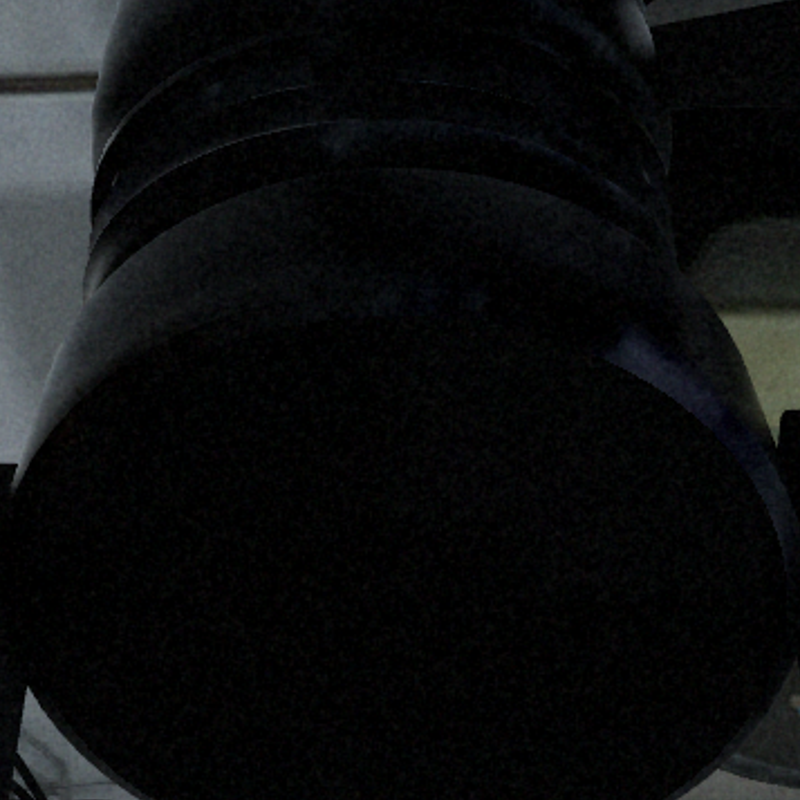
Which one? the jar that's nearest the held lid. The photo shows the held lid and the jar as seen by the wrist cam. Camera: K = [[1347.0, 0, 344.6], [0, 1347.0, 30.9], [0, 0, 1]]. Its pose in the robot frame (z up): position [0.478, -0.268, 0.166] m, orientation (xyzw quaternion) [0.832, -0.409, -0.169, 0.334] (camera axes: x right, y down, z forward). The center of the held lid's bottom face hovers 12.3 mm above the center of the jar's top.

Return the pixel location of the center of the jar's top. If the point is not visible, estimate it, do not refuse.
[382, 359]
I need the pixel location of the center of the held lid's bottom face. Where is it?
[397, 472]
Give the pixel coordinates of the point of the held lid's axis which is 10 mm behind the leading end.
[399, 559]
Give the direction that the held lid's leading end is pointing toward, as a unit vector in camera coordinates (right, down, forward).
[0.02, -0.43, 0.90]
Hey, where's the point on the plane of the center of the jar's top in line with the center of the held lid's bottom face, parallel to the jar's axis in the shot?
[395, 354]
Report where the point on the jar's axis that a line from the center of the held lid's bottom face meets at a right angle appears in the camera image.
[384, 477]
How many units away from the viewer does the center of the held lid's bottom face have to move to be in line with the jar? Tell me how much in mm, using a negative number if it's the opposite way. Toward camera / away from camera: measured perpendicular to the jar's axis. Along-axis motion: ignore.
+0.8
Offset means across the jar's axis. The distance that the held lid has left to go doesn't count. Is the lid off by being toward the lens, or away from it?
Toward the lens, 0.8 mm.
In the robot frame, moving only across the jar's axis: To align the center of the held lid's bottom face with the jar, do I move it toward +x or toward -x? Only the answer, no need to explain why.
-x
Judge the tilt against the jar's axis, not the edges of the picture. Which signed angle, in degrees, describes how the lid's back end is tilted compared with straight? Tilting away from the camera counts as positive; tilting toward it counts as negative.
-19°
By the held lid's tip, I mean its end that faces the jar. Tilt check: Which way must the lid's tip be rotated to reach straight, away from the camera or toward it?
The tip must be rotated 19° toward the camera.
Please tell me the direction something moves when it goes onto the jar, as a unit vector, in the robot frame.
[0.00, 0.00, -1.00]
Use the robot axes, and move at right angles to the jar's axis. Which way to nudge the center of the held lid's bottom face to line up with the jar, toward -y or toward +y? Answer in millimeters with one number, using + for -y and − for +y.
-0.4
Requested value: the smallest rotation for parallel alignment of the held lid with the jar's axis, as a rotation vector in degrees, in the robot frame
[12, -14, 0]
